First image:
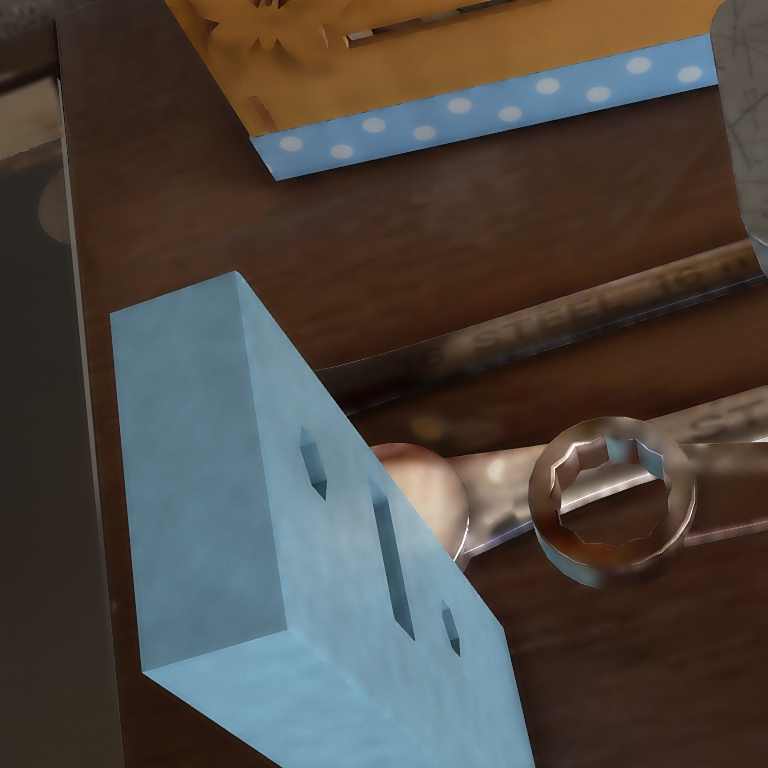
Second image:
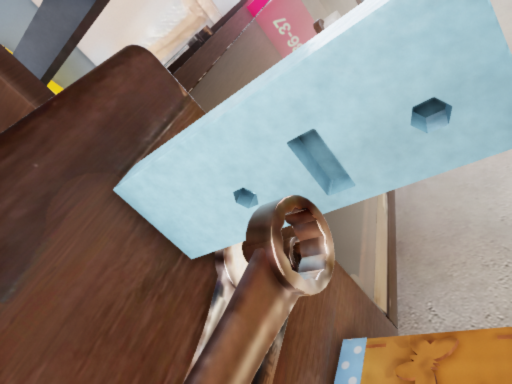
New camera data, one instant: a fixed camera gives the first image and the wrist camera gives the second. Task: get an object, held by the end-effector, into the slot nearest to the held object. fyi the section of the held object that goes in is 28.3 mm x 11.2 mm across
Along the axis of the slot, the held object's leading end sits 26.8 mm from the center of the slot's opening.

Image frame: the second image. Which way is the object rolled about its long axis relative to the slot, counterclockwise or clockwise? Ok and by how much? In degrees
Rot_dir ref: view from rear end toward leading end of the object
0°
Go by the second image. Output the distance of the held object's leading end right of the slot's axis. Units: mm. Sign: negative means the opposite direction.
0
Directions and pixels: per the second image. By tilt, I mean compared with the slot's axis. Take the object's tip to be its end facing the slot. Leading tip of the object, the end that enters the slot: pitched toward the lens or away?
Away
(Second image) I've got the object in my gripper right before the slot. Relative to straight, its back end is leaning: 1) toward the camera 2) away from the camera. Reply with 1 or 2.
1
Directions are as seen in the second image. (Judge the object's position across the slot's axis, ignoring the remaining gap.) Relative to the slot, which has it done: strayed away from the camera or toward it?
away
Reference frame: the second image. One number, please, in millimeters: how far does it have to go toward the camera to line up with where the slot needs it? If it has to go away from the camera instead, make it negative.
+2 mm
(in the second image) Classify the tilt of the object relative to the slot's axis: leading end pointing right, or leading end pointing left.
right
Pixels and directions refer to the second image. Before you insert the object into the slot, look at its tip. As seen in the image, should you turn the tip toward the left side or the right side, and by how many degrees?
The left side, 10 degrees
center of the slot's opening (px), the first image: [390, 555]
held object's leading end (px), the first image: [530, 511]
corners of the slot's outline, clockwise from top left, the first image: [366, 470], [387, 498], [415, 642], [394, 619]
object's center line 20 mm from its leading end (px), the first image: [642, 499]
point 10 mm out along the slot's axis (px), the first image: [442, 540]
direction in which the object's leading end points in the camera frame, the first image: [-0.98, 0.13, 0.17]
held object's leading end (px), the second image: [308, 215]
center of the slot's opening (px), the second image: [321, 164]
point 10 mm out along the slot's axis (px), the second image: [317, 180]
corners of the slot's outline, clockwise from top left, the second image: [285, 142], [314, 127], [356, 185], [328, 196]
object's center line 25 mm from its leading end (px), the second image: [279, 269]
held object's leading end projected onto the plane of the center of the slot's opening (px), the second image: [320, 167]
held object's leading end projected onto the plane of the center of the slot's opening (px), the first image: [391, 553]
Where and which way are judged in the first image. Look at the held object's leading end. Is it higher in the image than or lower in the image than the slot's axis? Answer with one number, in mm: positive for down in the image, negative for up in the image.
0
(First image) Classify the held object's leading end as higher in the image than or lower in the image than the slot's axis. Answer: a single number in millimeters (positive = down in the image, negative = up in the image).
0
